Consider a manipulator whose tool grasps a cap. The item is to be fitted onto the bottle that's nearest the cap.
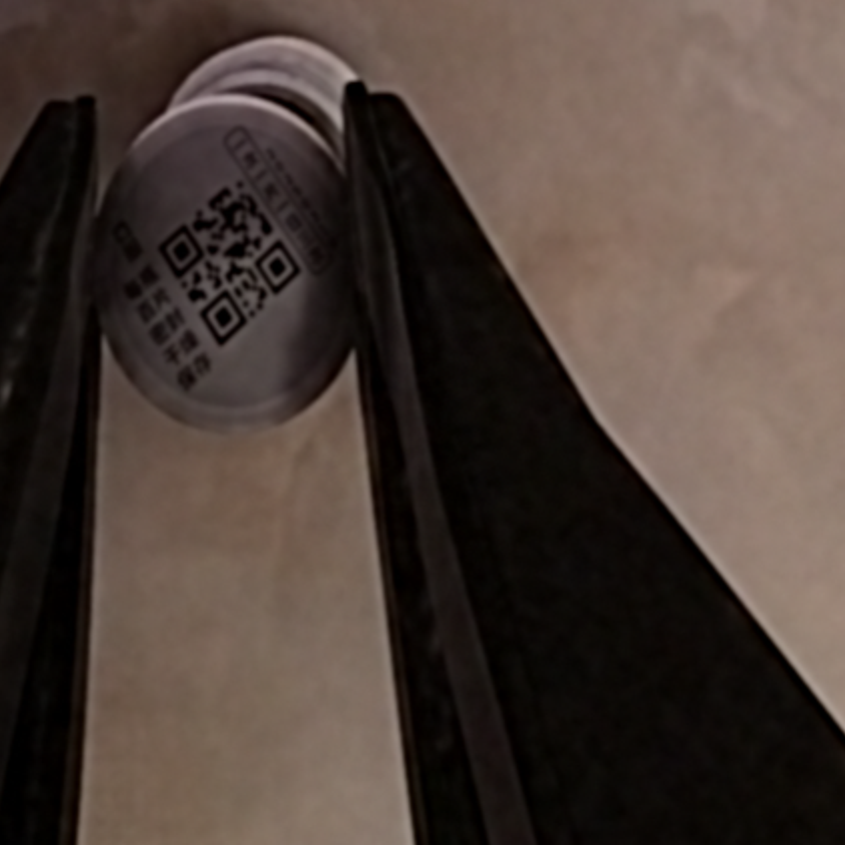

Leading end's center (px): x=231, y=240
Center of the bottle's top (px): x=259, y=196
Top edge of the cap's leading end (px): x=229, y=94
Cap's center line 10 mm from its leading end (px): x=229, y=256
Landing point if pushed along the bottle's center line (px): x=237, y=227
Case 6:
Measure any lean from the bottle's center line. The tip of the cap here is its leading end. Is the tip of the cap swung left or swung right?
It's swung left.
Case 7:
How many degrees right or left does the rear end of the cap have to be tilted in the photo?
5° left.
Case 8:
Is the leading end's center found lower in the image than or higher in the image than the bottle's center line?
Lower
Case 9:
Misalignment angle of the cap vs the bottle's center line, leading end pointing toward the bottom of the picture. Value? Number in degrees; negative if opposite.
+4
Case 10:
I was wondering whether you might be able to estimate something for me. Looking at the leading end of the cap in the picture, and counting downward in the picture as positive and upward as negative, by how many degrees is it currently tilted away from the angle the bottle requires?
+4°
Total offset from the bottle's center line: 4 mm
